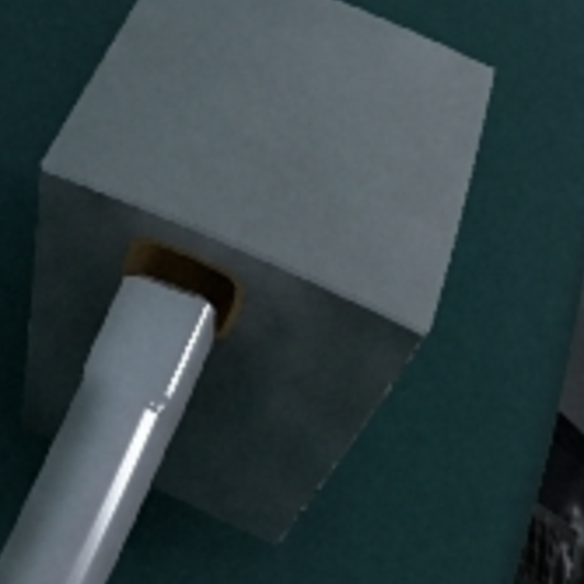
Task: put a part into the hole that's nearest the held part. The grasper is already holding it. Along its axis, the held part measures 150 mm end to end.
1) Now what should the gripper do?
Swing the part's back end 11° nearer to the camera, pivoting on its leading end. Then slide it straight in.
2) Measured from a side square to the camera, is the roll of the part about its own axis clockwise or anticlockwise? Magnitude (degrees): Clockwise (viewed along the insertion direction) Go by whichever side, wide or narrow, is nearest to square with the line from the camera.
Anticlockwise, 11°
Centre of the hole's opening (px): (180, 289)
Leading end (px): (173, 301)
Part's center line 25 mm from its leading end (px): (73, 526)
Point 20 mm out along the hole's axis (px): (103, 451)
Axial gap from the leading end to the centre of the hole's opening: 1.4 mm
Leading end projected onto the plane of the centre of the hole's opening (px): (178, 290)
